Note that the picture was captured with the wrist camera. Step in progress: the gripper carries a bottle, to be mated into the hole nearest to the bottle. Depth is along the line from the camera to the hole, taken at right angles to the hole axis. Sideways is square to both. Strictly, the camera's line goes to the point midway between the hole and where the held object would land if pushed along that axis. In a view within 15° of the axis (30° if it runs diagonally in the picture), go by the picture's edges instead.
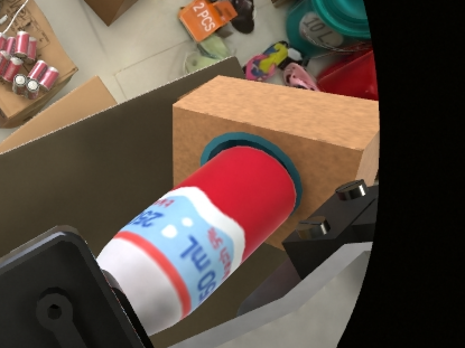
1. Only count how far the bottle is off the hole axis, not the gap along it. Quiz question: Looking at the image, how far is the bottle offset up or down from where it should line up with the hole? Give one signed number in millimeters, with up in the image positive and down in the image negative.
-4 mm

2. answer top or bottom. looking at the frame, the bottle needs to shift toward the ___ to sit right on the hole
top

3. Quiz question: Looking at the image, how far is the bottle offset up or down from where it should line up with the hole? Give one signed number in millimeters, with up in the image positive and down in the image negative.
-4 mm

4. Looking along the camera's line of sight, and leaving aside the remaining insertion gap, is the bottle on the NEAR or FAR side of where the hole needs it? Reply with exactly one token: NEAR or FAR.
NEAR

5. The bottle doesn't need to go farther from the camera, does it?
Yes, it does.

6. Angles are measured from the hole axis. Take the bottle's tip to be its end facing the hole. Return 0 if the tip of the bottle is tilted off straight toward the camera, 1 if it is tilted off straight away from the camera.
0
